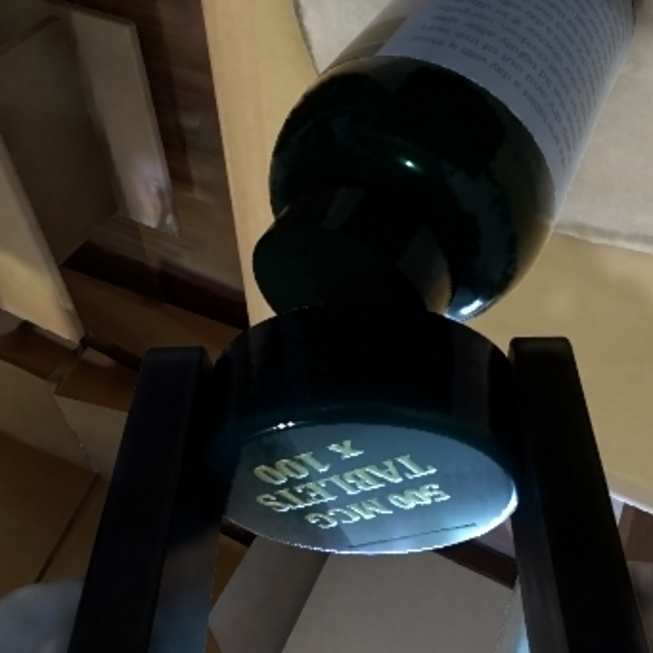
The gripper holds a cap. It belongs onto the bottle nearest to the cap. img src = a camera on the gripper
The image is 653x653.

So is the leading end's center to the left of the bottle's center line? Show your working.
Leading end at (364, 392), bottle at (338, 301)
Gap along the axis ≈ 14.1 mm
Pushed straight on, it lands at (406, 316)
Its miss has a component of 65.8 px right
Scale that way ≈ 6.76 px/mm
Offset = 65.8 / 6.76 = 9.7 mm
Final answer: no

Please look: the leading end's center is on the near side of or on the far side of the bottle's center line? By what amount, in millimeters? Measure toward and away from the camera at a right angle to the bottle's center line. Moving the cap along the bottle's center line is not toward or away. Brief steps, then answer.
Leading end at (364, 392), bottle at (338, 301)
Gap along the axis ≈ 14.1 mm
Pushed straight on, it lands at (406, 316)
Its miss has a component of 22.2 px to the near side
Scale that way ≈ 3.9 px/mm
Offset = 22.2 / 3.9 = 5.7 mm
Final answer: 5.7 mm to the near side
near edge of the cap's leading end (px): (416, 304)
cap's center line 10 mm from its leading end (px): (362, 464)
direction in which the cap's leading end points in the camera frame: [0.02, -0.72, 0.69]
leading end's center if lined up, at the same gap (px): (292, 372)
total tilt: 24°
